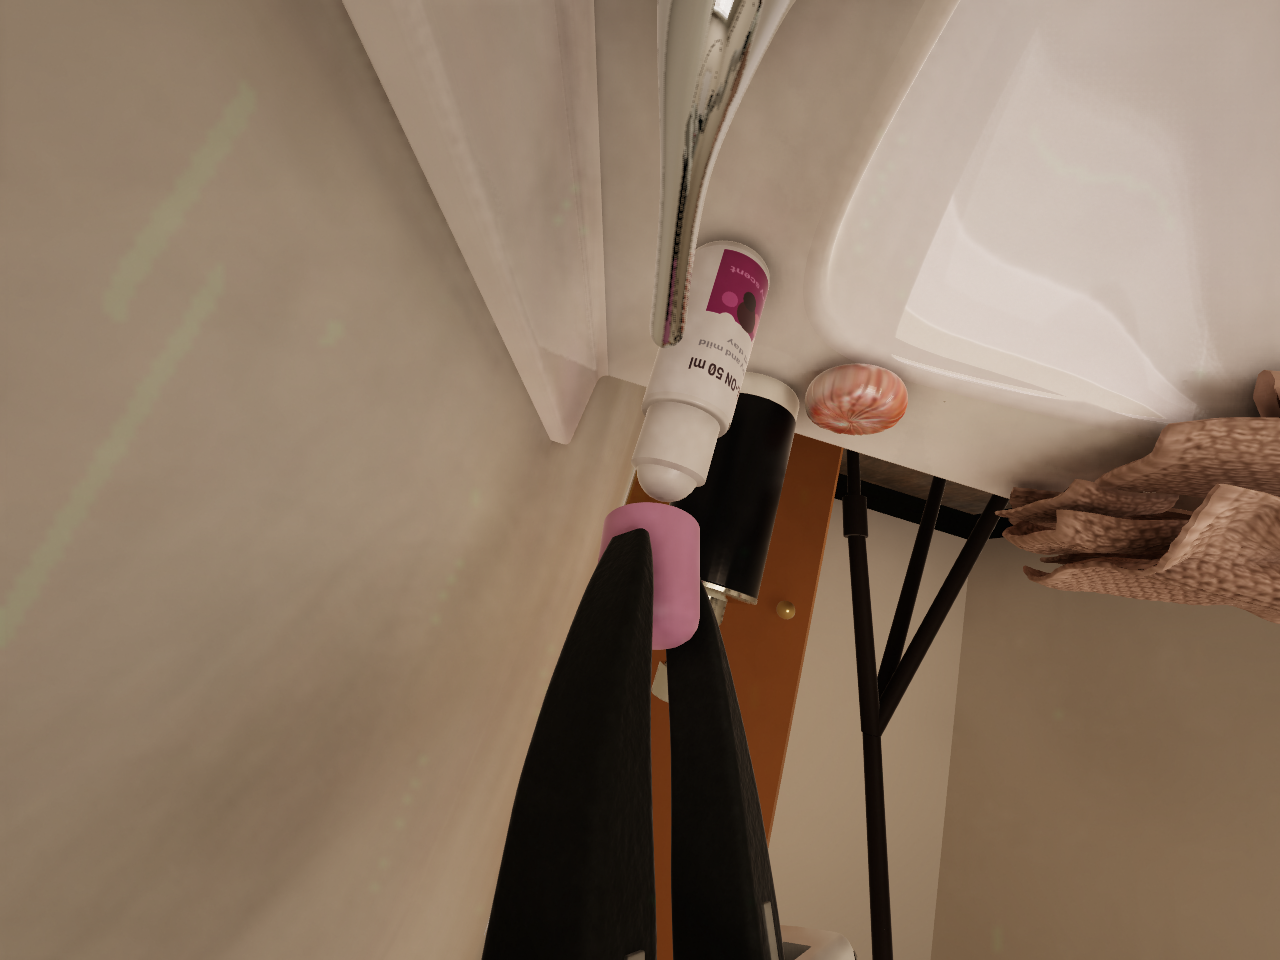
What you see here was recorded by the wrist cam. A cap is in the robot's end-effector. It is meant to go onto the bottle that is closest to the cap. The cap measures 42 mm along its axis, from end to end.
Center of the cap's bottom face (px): x=651, y=529
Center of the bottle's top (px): x=659, y=499
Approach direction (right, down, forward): [0.29, -0.93, 0.24]
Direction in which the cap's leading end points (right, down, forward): [0.08, -0.79, 0.61]
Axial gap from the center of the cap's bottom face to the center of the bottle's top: 11.7 mm
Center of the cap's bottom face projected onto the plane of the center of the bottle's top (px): x=660, y=500
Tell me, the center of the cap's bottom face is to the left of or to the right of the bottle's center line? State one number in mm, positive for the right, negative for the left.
0.2
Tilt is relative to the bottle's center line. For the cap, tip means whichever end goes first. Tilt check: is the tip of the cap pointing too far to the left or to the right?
left
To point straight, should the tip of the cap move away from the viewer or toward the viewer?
toward
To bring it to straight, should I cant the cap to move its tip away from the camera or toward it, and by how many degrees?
Tip toward the camera, 23°
